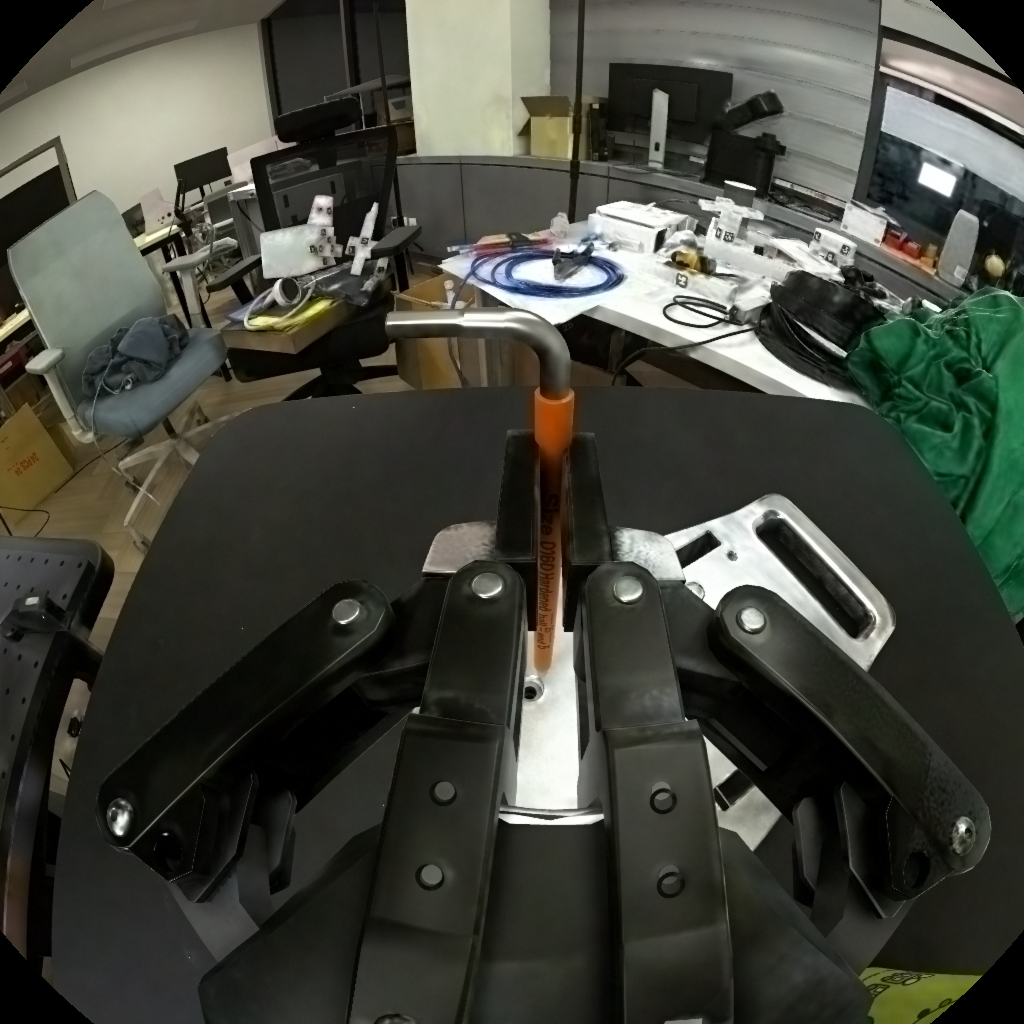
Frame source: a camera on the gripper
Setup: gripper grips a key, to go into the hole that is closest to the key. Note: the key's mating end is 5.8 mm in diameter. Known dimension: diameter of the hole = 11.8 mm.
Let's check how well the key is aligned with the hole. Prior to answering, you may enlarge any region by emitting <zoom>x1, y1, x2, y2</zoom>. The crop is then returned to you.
<zoom>480, 620, 580, 720</zoom>
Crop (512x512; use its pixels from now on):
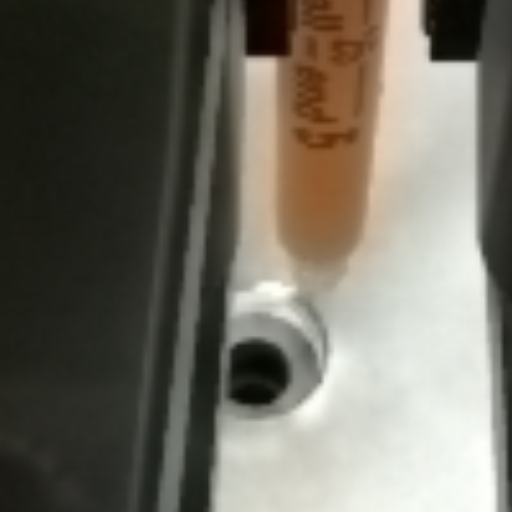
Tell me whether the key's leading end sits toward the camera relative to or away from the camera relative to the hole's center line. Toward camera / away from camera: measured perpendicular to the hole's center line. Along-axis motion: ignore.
Away
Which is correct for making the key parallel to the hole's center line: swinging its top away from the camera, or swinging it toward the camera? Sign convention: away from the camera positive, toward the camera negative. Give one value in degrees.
-1
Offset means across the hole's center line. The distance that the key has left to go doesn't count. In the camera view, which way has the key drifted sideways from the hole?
To the right
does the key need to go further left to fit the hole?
yes
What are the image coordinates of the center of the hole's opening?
(256, 350)
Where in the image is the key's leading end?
(316, 272)
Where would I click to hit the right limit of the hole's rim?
(323, 354)
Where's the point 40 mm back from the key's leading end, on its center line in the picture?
(327, 68)
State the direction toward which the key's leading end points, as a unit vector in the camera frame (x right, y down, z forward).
[0.04, 0.66, 0.75]
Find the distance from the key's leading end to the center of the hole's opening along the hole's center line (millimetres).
8.6 mm
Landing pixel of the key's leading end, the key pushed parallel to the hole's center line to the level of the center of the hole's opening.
(312, 306)
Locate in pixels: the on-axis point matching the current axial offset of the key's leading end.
(257, 318)
